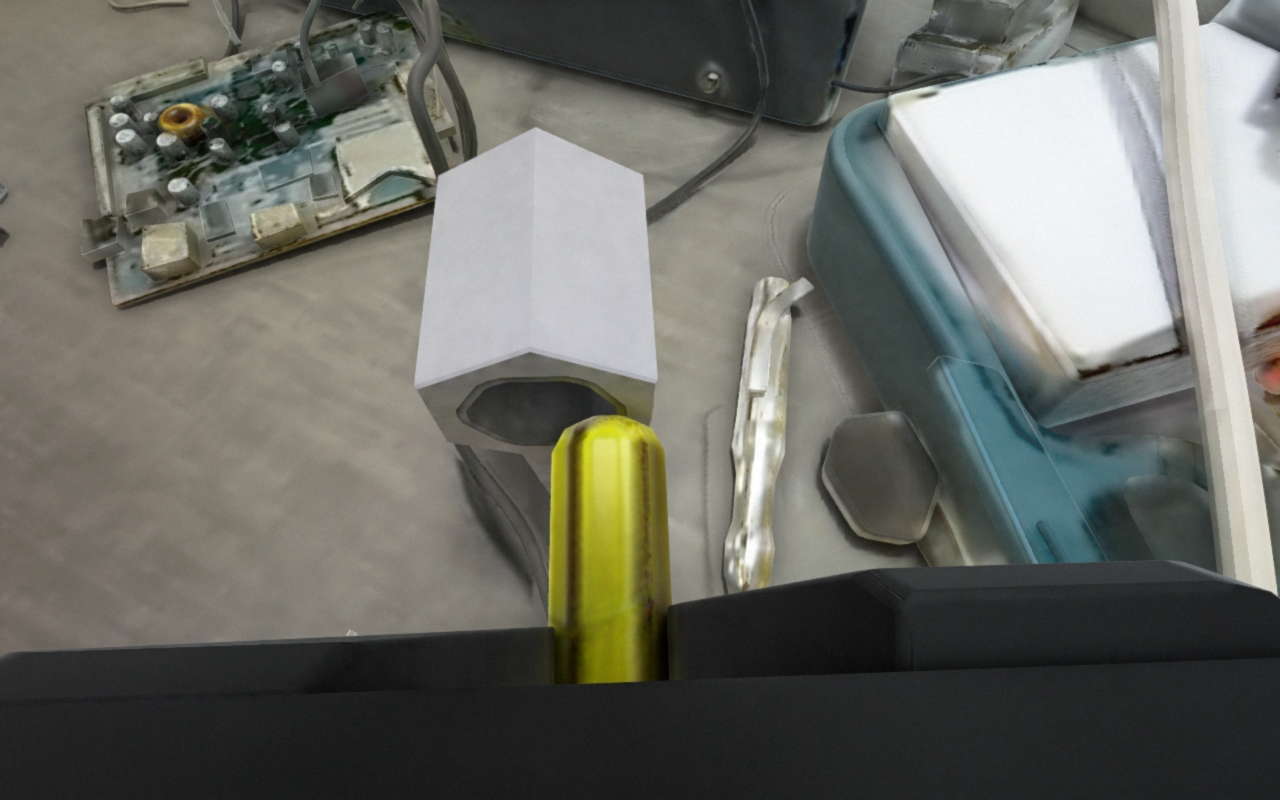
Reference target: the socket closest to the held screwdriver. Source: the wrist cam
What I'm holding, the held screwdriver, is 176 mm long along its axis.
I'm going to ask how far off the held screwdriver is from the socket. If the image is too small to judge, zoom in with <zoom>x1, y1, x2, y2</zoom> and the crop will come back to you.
<zoom>380, 220, 820, 660</zoom>
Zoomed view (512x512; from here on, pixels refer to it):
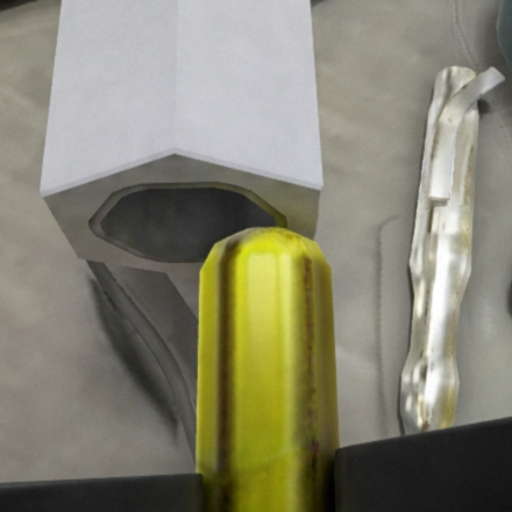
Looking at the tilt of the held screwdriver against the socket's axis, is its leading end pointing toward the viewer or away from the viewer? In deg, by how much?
13 deg toward
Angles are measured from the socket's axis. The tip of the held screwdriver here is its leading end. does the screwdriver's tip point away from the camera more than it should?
no
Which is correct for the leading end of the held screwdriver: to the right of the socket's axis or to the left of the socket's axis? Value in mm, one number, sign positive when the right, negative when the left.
11
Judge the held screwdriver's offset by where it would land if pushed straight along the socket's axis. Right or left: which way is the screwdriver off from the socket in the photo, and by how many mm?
Right, 11 mm
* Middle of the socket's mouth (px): (190, 227)
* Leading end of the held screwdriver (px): (264, 231)
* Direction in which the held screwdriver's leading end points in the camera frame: [-0.04, -0.97, 0.22]
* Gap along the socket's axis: 1 mm
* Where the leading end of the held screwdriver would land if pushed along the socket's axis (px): (263, 225)
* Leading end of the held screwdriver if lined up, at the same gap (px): (190, 233)
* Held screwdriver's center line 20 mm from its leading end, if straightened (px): (268, 364)
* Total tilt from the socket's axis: 13 deg
